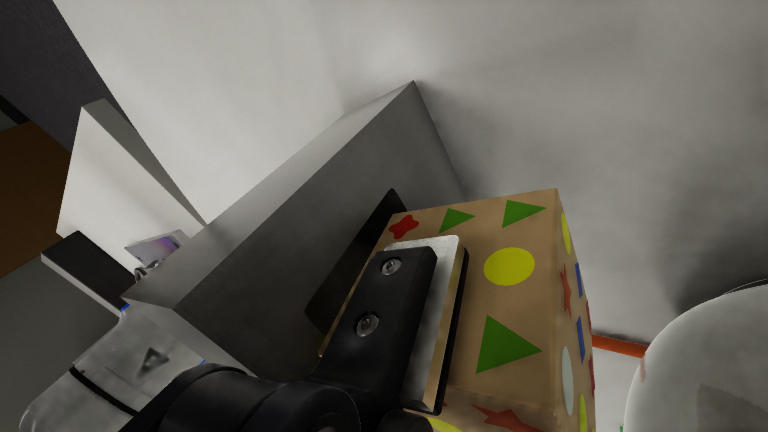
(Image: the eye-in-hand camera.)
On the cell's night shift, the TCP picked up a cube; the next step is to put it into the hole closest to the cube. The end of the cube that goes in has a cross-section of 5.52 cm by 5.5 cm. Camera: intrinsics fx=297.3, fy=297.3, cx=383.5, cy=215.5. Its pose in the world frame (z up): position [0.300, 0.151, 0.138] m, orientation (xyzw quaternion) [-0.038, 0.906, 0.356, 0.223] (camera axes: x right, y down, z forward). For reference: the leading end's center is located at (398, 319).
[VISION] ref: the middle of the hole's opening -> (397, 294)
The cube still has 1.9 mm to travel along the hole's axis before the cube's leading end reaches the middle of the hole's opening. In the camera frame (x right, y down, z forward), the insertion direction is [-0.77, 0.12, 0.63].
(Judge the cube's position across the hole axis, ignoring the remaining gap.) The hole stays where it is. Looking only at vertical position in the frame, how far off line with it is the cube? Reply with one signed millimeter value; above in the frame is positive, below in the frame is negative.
-8.7 mm
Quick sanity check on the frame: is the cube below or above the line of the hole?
Below
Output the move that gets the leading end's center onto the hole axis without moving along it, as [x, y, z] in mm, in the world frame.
[2.0, -4.1, -7.4]
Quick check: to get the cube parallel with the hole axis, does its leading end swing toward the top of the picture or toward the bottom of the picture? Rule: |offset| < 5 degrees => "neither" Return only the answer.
neither
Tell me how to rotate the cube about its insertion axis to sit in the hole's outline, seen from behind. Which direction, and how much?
Clockwise, 2 degrees
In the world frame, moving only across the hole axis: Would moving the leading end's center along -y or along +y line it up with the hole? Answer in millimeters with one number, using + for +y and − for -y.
-4.1
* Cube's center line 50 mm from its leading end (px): (558, 336)
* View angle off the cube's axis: 54 degrees
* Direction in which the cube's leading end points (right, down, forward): [-0.77, 0.13, 0.62]
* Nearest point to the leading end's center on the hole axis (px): (401, 294)
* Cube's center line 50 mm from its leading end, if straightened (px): (558, 338)
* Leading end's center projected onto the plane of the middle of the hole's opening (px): (394, 318)
